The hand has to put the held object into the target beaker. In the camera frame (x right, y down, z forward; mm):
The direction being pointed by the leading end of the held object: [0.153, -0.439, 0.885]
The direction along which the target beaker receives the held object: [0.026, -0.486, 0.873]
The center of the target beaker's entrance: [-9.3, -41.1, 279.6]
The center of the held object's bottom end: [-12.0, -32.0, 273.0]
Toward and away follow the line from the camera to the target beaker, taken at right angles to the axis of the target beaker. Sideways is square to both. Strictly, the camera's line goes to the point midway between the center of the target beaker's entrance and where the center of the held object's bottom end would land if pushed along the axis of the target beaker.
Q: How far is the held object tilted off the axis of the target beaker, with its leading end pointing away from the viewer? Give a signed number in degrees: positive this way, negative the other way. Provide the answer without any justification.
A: 1
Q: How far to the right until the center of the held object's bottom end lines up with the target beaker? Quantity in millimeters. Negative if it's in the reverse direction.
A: 1.6
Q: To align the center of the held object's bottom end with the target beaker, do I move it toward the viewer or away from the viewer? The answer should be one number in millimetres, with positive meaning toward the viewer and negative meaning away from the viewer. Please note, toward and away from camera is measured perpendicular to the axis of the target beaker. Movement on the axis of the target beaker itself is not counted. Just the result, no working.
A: 5.1
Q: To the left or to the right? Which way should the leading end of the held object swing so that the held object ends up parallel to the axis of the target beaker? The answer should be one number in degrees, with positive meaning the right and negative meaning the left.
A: -8
